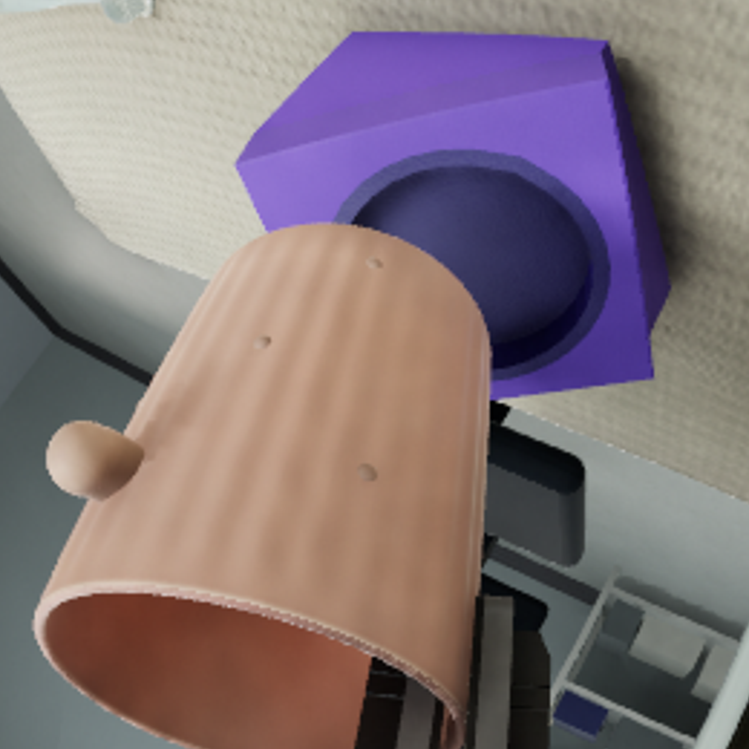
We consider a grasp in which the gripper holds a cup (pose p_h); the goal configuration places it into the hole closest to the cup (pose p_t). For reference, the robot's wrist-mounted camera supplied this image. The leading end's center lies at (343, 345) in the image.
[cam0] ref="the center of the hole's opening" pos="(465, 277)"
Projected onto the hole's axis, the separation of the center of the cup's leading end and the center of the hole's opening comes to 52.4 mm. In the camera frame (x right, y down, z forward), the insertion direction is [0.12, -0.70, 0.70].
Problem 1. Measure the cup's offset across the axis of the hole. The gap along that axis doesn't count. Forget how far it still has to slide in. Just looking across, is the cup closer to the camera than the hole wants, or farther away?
closer
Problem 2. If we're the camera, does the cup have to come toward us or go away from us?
away from us
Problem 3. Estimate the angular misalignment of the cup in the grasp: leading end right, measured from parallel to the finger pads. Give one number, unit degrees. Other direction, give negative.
0
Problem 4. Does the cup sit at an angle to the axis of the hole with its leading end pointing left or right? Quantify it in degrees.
right, 1°
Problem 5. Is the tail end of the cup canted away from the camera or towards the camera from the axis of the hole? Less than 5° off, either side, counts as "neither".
neither
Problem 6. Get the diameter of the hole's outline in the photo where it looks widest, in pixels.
255 px
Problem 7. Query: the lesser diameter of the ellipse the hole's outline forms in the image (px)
204 px
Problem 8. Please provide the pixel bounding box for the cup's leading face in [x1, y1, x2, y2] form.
[205, 221, 489, 444]
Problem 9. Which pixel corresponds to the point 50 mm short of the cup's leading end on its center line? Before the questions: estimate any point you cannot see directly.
(298, 500)
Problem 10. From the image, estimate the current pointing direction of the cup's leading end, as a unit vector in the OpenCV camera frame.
[0.13, -0.69, 0.71]
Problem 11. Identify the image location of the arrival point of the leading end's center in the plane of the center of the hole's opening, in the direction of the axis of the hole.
(375, 233)
